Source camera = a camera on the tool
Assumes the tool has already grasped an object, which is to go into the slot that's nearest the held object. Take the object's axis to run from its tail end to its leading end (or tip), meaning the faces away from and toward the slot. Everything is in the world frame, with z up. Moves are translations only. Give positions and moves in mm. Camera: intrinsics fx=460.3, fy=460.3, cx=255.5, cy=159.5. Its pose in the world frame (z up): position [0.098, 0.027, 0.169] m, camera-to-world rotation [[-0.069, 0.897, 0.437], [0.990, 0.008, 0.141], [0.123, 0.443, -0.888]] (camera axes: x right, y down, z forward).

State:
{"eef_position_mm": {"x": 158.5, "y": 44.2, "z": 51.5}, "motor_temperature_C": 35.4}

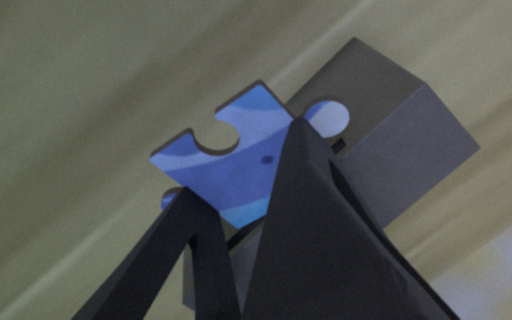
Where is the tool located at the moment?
{"x": 158.5, "y": 44.2, "z": 51.5}
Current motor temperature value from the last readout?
35.4 C
